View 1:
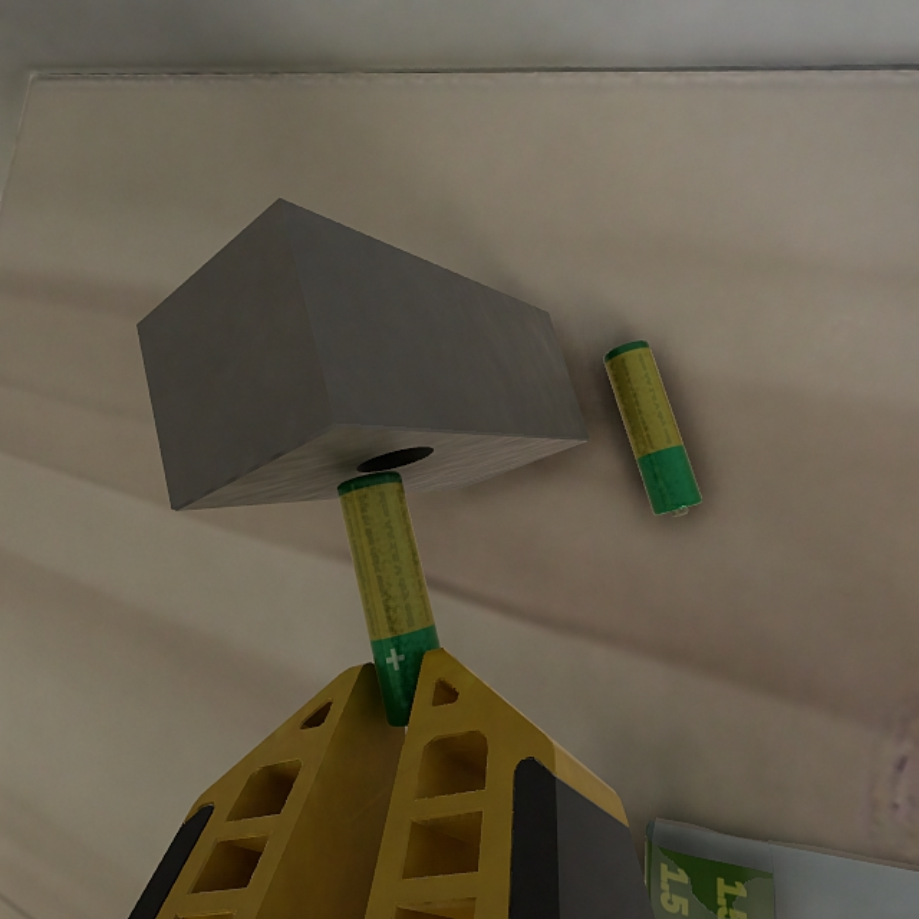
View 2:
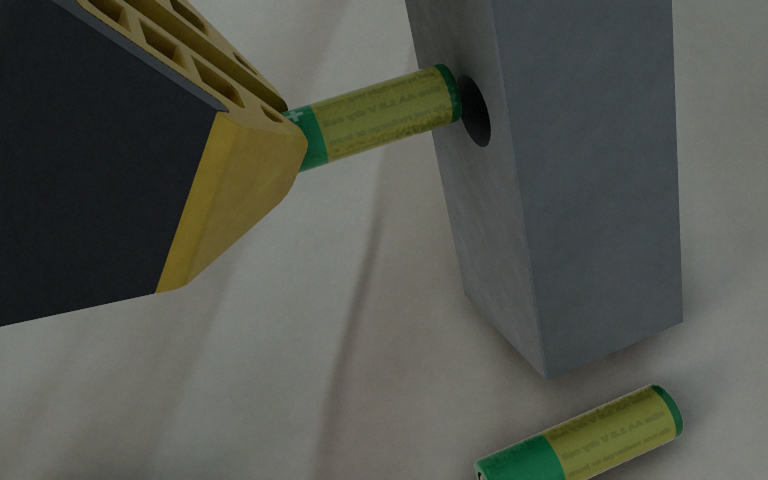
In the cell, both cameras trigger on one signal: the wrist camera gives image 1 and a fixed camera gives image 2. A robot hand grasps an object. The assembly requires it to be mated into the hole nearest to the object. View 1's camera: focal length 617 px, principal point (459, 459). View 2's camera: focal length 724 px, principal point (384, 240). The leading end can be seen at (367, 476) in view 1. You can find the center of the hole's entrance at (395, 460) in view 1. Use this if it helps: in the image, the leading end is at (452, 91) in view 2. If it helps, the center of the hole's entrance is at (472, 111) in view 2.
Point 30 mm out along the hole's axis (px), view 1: (432, 599)
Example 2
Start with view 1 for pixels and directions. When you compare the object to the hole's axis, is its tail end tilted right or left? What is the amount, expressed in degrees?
1° left
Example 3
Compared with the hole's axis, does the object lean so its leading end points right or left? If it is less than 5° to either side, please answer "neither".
neither
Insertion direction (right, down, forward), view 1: [-0.27, -0.95, 0.18]
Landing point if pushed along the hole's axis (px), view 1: (365, 467)
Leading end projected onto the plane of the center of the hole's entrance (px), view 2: (460, 88)
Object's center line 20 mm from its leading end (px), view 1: (388, 570)
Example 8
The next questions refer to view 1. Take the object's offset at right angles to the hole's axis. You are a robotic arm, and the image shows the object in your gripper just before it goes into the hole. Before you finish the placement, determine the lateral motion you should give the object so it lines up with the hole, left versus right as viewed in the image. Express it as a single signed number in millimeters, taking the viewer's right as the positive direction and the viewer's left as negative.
+6.5 mm
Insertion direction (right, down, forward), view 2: [0.92, -0.34, 0.20]
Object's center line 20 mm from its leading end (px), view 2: (370, 117)
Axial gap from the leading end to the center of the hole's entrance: 2.0 mm
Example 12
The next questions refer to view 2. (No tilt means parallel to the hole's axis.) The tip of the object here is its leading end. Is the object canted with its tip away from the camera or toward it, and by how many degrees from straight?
Tip toward the camera, 2°
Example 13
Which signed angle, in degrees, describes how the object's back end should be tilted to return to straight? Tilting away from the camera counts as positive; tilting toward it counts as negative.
-2°
